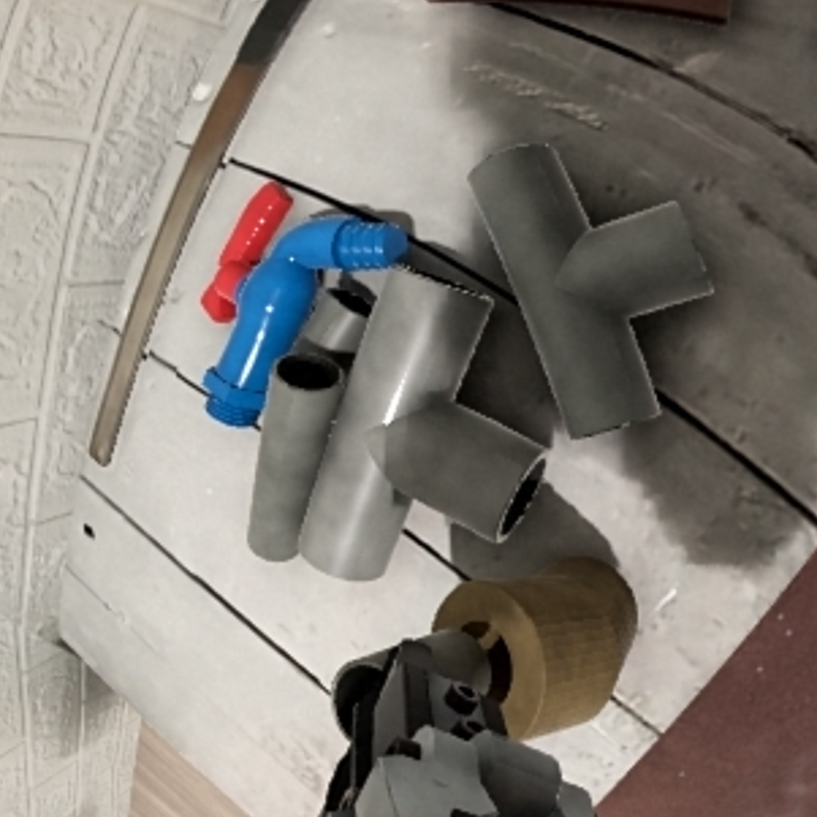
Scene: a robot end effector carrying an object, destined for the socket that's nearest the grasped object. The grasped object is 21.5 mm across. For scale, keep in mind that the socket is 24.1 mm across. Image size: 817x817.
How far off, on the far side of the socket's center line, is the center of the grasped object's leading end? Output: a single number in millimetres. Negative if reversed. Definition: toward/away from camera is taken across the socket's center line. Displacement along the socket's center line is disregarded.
2.7
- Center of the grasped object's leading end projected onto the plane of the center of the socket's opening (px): [473, 666]
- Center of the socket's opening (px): [480, 665]
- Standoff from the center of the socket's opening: 6.8 mm
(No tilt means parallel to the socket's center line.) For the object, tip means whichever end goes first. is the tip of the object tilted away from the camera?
yes
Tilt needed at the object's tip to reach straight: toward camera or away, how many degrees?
Toward, 20°
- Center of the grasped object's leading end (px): [454, 669]
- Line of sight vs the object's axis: 32°
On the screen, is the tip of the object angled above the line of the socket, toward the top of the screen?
Yes
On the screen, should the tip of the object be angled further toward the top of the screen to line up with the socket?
No
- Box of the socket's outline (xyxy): [451, 620, 512, 711]
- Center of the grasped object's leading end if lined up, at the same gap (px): [460, 669]
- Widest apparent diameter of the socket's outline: 91 px
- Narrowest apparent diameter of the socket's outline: 60 px
